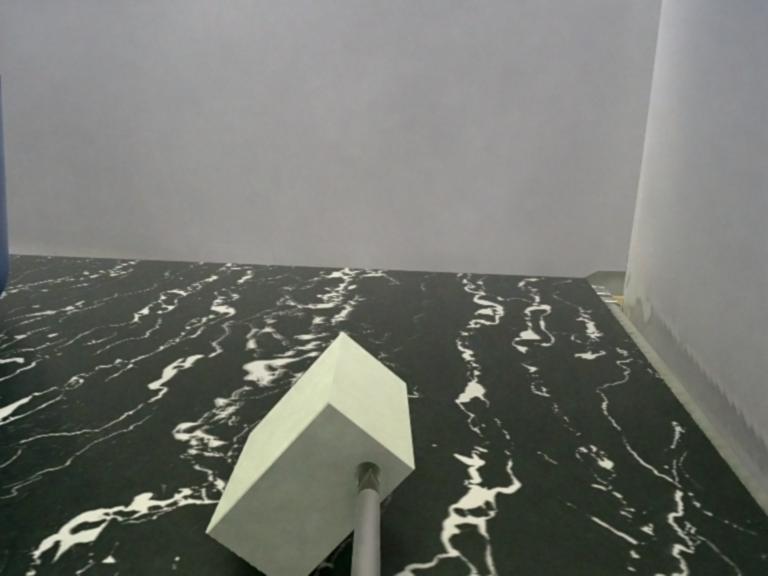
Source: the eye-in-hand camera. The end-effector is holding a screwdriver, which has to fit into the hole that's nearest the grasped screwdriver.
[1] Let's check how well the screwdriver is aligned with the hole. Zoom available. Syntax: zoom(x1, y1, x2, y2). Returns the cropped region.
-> zoom(290, 400, 410, 520)
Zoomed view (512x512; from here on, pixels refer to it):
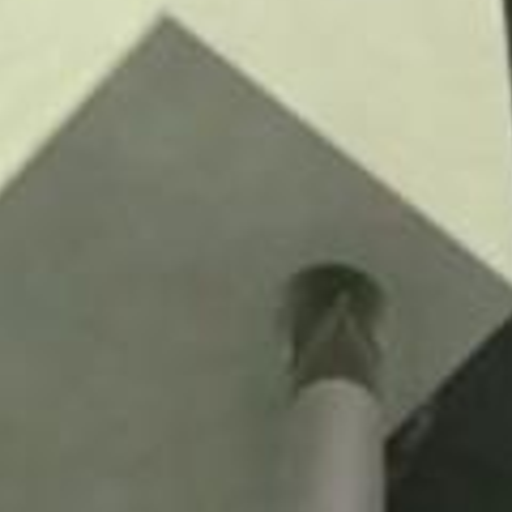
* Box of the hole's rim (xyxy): [268, 263, 391, 372]
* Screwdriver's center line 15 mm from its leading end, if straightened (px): (333, 443)
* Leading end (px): (338, 303)
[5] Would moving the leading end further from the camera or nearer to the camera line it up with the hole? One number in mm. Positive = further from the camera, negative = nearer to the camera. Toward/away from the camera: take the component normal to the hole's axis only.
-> 2
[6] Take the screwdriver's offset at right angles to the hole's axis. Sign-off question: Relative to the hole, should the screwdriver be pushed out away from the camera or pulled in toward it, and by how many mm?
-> Out away from the camera, 2 mm
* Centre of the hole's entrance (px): (330, 318)
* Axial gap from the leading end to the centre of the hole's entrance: 2 mm
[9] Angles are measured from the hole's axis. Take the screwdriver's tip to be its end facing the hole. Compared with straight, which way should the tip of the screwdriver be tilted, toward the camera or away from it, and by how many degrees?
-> Toward the camera, 7°
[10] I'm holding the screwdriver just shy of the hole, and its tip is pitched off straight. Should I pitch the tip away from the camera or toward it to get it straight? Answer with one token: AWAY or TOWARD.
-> TOWARD
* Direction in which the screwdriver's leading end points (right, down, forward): [-0.01, -0.13, 0.99]
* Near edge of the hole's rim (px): (332, 263)
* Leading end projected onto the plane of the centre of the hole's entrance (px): (338, 288)
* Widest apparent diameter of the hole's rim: 124 px
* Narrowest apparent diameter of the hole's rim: 108 px
